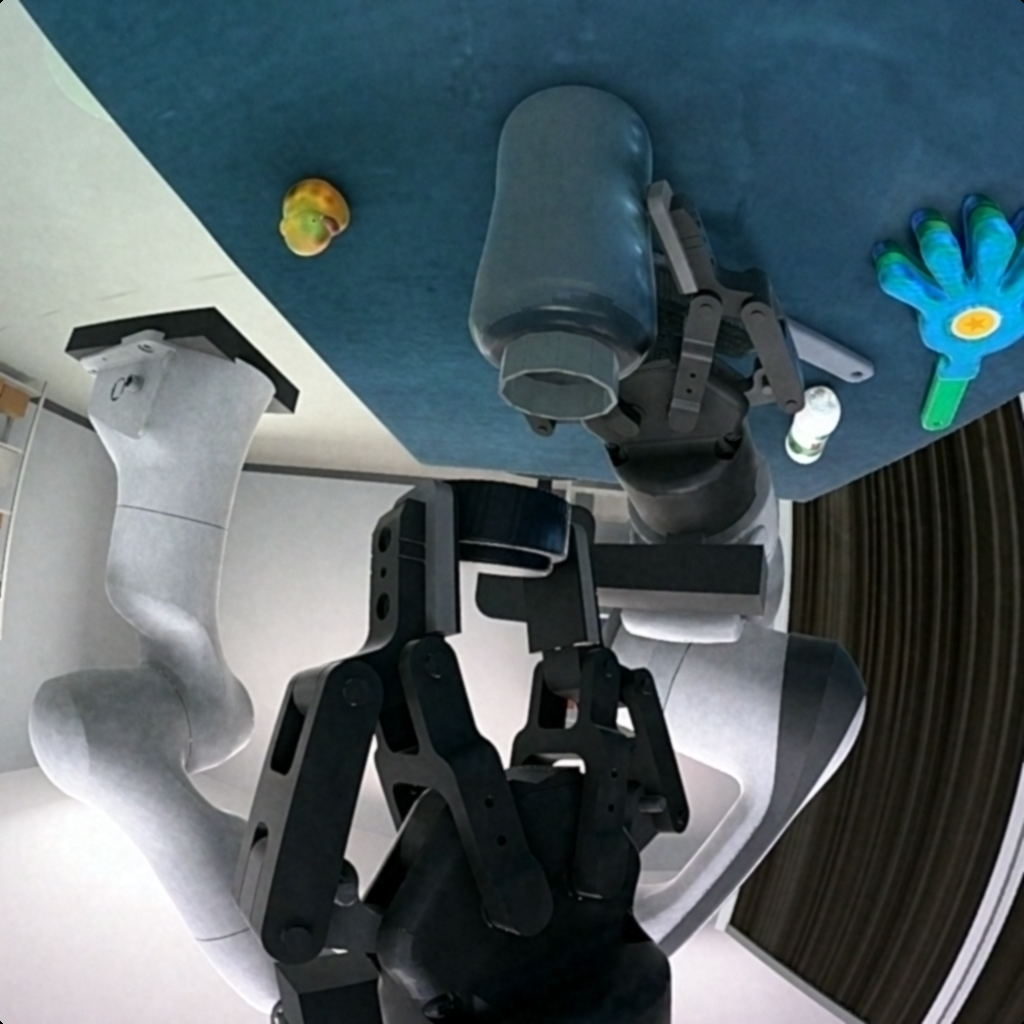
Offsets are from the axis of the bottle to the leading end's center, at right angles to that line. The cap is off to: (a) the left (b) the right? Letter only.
a
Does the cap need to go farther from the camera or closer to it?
Closer to the camera, by 2 mm.
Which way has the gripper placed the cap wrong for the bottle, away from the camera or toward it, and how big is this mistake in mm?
Away from the camera, 2 mm.
